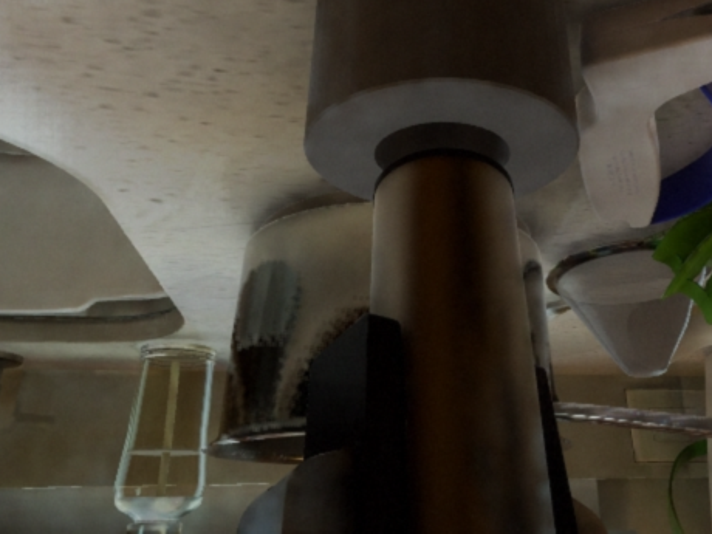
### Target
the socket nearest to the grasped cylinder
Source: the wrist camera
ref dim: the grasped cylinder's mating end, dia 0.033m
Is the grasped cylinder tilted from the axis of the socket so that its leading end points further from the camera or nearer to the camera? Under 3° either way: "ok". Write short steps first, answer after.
If it were straight, the grasped cylinder would be seen about 66° from end-on
It's seen about 52° from end-on
Its rear end leans 66 - 52 = 14° nearer to the camera, so its leading end points further from the camera
Final answer: further
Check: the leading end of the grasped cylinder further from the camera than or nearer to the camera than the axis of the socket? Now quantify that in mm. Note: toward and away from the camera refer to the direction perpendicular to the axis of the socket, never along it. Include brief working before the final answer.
Leading end at [443, 194], socket at [442, 156]
Gap along the axis ≈ 19.2 mm
Pushed straight in, it lands at [442, 123]
Its miss has a component of 33.2 px nearer to the camera
Scale that way ≈ 1.88 px/mm
Offset = 33.2 / 1.88 = 17.7 mm
Final answer: nearer, 17.7 mm
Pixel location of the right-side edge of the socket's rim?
[510, 155]
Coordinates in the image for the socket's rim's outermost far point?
[442, 186]
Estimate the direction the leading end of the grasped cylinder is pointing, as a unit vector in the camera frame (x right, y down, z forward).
[-0.04, -0.76, 0.65]
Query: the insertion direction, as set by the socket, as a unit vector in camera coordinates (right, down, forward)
[-0.02, -0.89, 0.46]
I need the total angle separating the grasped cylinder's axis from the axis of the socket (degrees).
14°
